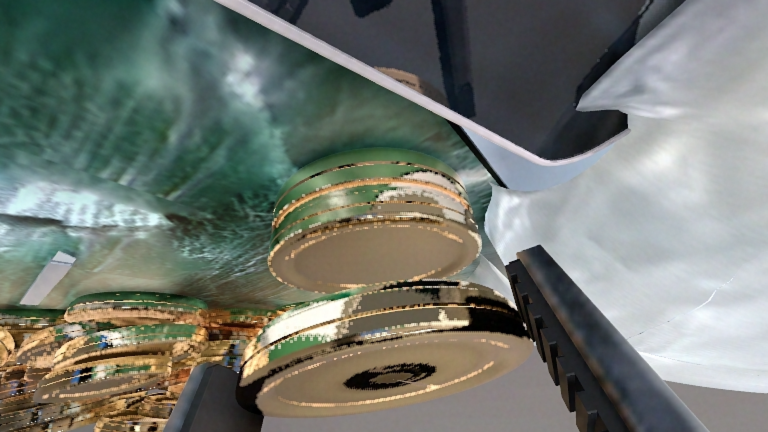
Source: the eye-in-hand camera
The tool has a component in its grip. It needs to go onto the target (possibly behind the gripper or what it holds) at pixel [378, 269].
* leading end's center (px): [386, 343]
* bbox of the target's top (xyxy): [267, 218, 483, 295]
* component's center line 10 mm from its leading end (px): [391, 383]
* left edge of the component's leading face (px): [259, 365]
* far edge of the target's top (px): [380, 294]
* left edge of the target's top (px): [274, 279]
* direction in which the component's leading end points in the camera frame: [-0.15, -0.72, 0.68]
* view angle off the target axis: 71°
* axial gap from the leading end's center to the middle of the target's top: 24.9 mm
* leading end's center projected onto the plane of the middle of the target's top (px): [378, 261]
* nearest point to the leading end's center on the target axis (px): [385, 345]
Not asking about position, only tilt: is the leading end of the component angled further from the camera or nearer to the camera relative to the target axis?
further
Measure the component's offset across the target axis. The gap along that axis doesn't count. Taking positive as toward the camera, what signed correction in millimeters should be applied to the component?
-7.6 mm
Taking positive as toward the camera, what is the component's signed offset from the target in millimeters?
+7.6 mm
